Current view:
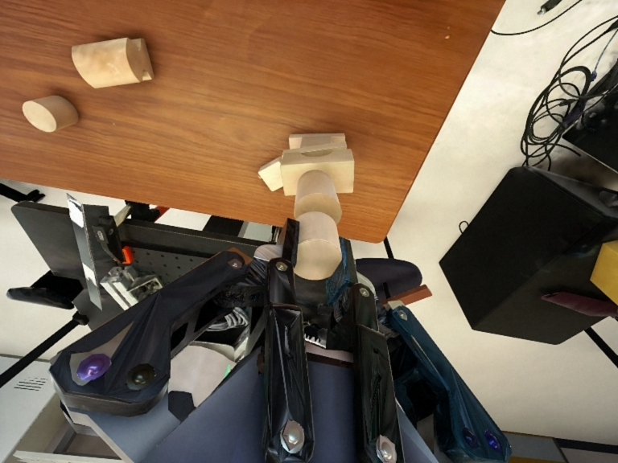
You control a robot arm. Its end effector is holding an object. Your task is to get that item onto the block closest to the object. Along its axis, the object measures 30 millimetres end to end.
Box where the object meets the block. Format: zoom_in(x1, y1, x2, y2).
zoom_in(240, 150, 380, 290)
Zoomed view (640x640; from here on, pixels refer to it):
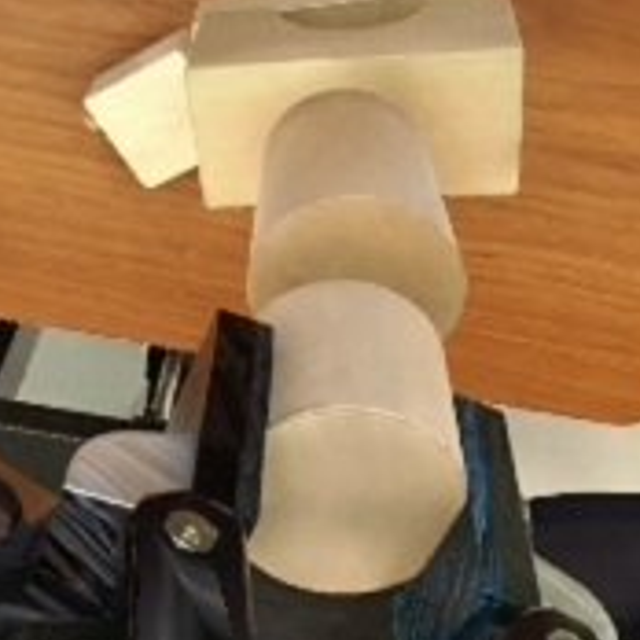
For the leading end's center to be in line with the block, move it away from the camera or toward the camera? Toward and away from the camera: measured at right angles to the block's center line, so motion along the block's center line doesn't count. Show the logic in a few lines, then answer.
Leading end at (340, 368), block at (355, 294)
Gap along the axis ≈ 9.7 mm
Pushed straight on, it lands at (341, 327)
Its miss has a component of 33.0 px away from the camera
Scale that way ≈ 5.69 px/mm
Offset = 33.0 / 5.69 = 5.8 mm
Answer: toward
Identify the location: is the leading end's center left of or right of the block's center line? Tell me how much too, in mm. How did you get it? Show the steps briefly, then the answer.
Leading end at (340, 368), block at (355, 294)
Gap along the axis ≈ 9.7 mm
Pushed straight on, it lands at (341, 327)
Its miss has a component of 13.2 px left
Scale that way ≈ 6.94 px/mm
Offset = 13.2 / 6.94 = 1.9 mm
Answer: left, 1.9 mm
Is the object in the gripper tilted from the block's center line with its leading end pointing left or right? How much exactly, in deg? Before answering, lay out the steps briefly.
Leading end at (340, 368)
30 mm back along its center line: (344, 508)
If it were straight, that would be at (334, 524)
The difference has a component of 9.7 px right
At about 8.53 px/mm, that's 9.7 / 8.53 = 1.1 mm
Its tail end leans asin(1.1 / 30) = 2° that way, so its leading end points left
Answer: left, 2°
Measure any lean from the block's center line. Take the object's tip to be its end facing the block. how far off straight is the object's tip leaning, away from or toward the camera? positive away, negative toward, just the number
+5°
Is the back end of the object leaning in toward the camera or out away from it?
toward
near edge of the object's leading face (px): (341, 276)
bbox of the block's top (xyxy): [245, 198, 465, 380]
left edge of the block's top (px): (245, 291)
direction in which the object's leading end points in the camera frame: [0.00, -0.55, 0.84]
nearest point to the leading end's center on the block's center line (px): (354, 334)
